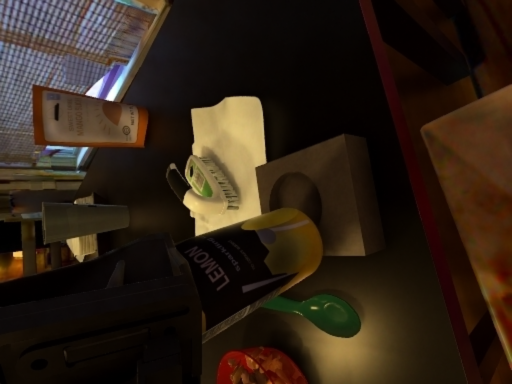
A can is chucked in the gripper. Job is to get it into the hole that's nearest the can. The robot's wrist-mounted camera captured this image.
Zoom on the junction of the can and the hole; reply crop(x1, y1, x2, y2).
crop(150, 100, 390, 340)
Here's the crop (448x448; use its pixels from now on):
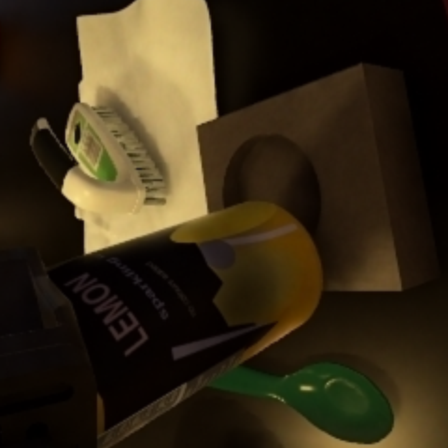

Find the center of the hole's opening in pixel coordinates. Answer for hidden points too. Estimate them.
(267, 198)

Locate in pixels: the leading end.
(277, 258)

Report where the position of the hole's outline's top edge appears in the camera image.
(256, 135)

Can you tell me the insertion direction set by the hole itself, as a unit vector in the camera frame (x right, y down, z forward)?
[0.76, -0.03, 0.64]

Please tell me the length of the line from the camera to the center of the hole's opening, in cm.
23.5 cm

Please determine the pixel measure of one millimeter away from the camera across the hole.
1.6

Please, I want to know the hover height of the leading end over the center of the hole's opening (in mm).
4.5 mm

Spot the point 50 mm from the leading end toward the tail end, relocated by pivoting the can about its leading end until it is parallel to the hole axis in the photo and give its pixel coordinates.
(188, 277)

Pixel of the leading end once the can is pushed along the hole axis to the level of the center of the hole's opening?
(284, 257)

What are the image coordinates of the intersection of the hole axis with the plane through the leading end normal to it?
(260, 199)

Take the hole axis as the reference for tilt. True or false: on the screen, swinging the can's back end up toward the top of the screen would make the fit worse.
False

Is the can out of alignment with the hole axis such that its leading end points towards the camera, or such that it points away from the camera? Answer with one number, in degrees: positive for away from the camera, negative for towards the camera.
1

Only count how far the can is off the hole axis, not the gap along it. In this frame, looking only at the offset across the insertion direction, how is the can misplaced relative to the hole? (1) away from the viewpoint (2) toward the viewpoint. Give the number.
2
